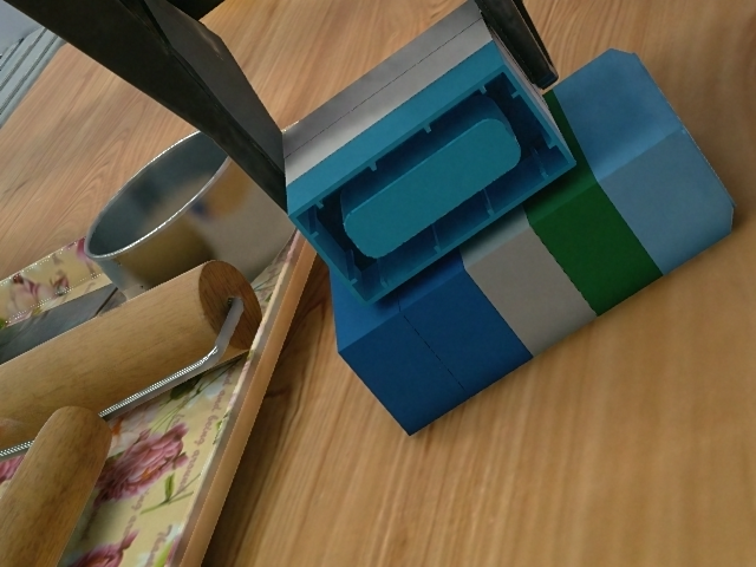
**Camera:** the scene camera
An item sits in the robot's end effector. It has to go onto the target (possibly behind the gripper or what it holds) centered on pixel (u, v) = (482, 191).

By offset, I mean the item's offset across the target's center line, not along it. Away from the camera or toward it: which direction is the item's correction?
Toward the camera.
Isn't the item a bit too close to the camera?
No
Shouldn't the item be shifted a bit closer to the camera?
Yes
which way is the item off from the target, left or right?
left
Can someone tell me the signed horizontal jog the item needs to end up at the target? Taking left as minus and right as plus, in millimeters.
+5.7 mm
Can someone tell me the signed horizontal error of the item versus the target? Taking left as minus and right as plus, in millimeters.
-5.7 mm
